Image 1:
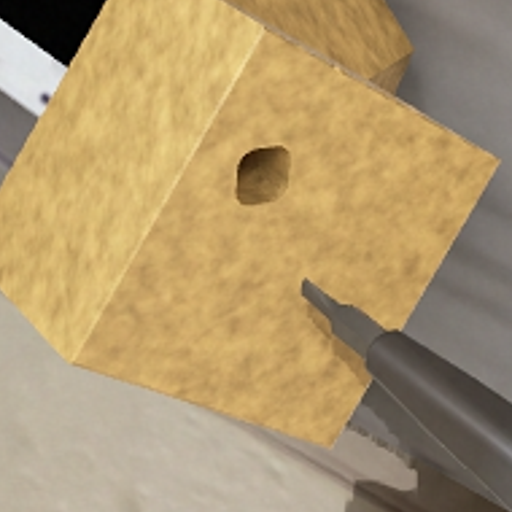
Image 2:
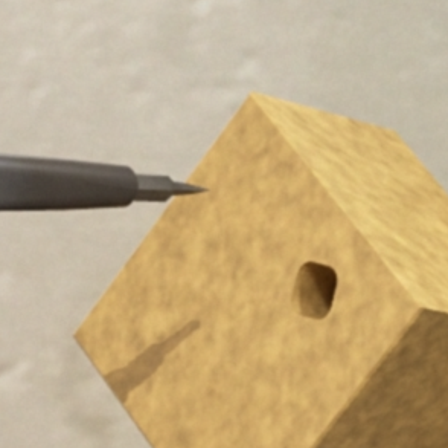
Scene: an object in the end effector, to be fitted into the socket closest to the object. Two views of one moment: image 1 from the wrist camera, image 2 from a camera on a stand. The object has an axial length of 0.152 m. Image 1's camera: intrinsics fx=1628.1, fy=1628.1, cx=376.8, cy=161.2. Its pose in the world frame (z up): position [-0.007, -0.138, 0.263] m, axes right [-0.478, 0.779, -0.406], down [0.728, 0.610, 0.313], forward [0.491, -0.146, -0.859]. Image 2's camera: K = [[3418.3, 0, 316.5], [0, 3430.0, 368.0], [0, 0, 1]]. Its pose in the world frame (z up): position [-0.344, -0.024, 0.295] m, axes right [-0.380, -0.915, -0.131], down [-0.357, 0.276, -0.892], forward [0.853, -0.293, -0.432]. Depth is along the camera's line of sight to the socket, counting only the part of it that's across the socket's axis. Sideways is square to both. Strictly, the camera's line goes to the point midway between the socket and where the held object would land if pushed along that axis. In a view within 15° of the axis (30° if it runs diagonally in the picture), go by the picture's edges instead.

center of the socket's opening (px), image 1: [263, 176]
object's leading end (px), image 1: [302, 285]
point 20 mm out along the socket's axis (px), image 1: [343, 235]
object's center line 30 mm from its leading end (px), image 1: [475, 424]
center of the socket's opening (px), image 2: [314, 290]
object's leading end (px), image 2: [205, 189]
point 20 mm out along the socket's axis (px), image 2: [228, 272]
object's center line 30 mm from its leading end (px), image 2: [40, 183]
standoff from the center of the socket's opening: 0.0281 m
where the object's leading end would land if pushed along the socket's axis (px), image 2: [326, 218]
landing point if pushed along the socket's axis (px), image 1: [190, 195]
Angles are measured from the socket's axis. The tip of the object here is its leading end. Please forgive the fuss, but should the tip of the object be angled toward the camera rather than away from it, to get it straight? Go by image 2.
No
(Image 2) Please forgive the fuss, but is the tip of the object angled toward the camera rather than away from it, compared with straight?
Yes
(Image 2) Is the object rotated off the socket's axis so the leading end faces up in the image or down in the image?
up
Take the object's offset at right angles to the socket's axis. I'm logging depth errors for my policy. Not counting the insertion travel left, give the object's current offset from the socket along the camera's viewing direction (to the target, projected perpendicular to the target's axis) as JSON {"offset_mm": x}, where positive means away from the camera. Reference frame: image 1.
{"offset_mm": -7.9}
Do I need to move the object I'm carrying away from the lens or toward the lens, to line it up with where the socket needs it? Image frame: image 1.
I need to move it away from the lens.
